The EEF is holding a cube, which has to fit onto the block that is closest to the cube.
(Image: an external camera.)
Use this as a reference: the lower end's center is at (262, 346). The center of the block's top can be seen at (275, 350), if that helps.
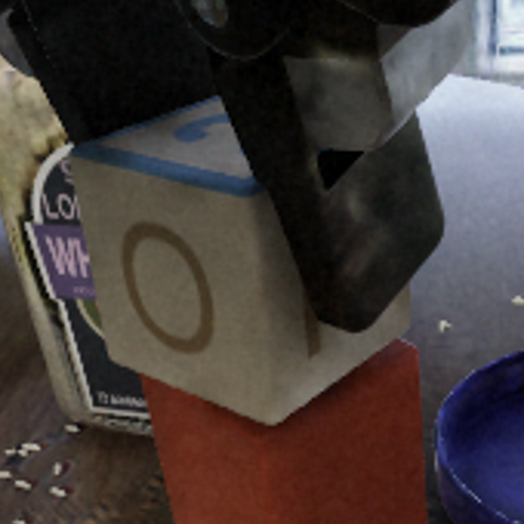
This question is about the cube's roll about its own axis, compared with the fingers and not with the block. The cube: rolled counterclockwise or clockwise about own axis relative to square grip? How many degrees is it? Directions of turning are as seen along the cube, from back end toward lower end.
Counterclockwise, 3°
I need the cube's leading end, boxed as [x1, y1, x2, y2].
[105, 280, 415, 432]
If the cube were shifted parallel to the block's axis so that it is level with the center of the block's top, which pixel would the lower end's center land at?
(265, 361)
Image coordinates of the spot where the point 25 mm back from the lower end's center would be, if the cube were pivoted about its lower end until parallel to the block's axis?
(237, 178)
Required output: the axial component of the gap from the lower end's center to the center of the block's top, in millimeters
2 mm
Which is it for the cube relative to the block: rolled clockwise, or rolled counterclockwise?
Counterclockwise
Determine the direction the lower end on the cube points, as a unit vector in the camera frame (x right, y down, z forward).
[0.05, 0.86, 0.51]
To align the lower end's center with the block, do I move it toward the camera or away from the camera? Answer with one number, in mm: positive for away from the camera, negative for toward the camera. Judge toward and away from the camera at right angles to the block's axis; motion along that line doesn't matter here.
2
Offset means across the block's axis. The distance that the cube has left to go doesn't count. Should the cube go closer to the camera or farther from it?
Farther
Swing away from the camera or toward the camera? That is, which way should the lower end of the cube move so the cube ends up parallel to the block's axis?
Away
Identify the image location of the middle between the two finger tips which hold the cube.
(285, 249)
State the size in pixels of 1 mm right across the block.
7.0
